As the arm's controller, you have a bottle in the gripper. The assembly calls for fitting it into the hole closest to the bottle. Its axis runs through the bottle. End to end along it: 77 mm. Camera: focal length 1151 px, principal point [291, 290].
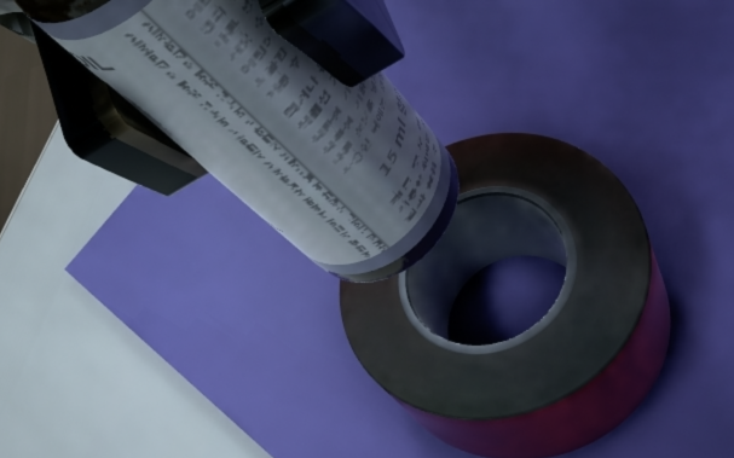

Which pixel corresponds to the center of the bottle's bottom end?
[385, 210]
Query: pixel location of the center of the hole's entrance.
[483, 267]
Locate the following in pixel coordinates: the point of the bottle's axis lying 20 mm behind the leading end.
[308, 132]
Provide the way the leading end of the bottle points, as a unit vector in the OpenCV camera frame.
[0.54, 0.43, 0.72]
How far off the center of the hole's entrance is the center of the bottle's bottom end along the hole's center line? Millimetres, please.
35.0 mm
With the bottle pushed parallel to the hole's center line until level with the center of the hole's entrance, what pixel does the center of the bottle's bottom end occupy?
[455, 307]
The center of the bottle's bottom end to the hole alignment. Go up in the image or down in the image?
up
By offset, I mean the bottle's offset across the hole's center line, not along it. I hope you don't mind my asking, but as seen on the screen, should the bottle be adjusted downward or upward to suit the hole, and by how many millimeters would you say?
Upward, 6.3 mm
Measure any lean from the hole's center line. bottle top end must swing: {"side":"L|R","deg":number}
{"side":"R","deg":10}
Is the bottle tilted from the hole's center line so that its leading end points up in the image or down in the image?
down
